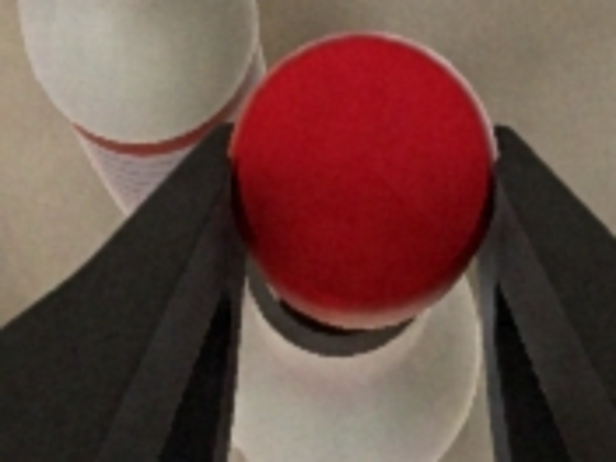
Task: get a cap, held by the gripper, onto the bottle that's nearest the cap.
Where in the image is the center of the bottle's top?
(340, 248)
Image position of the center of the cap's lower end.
(362, 188)
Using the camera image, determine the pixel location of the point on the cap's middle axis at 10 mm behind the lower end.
(363, 170)
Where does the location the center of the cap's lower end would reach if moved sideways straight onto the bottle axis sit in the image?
(339, 213)
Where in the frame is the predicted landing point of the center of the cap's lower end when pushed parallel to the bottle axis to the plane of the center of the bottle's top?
(361, 225)
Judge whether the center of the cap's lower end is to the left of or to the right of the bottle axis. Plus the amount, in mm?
2 mm right
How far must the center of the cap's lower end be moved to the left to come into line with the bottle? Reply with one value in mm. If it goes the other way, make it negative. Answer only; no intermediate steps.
2
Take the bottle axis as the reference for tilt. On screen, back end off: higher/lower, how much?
Lower, 7°
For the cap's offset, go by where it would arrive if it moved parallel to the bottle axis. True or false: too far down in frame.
False
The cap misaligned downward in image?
No
